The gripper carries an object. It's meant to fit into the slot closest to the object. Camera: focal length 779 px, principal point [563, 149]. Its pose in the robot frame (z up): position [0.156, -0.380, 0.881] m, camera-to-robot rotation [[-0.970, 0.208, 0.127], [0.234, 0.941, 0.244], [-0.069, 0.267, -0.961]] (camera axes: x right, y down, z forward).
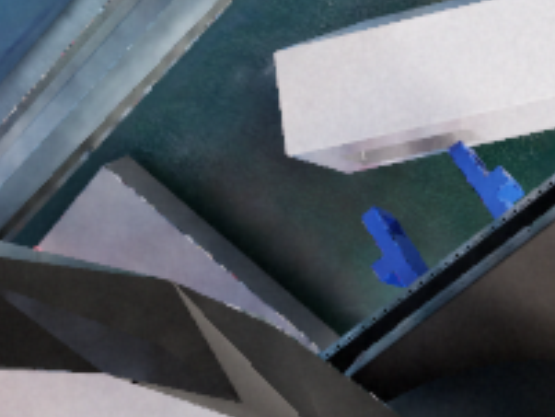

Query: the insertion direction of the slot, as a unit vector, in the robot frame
[0.00, -0.91, -0.42]

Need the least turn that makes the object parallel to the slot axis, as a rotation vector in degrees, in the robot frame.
[-8, 11, -24]

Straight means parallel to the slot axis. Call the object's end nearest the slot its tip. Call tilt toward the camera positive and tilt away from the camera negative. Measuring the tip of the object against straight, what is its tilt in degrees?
-17°

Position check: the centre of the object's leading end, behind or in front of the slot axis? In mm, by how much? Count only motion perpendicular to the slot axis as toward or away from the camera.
Can't tell exactly from this view: probably between 11.0 mm in front and 3.0 mm behind. I'd look again from closer, or from another side.

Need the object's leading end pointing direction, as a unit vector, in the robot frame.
[0.45, -0.74, -0.49]

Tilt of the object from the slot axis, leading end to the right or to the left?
Left

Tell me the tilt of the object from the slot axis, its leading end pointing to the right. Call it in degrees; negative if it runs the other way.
-23

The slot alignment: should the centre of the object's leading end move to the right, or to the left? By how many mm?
0.1 mm right

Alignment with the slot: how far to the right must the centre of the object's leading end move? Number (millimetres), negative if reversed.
0.1
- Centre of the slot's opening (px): [413, 147]
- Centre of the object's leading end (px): [418, 181]
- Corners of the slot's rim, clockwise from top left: [338, 156], [467, 128], [484, 139], [364, 165]
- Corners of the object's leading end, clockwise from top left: [359, 214], [458, 137], [473, 150], [380, 223]
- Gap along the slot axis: 8.5 mm
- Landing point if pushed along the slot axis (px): [412, 148]
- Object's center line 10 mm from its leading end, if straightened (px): [424, 221]
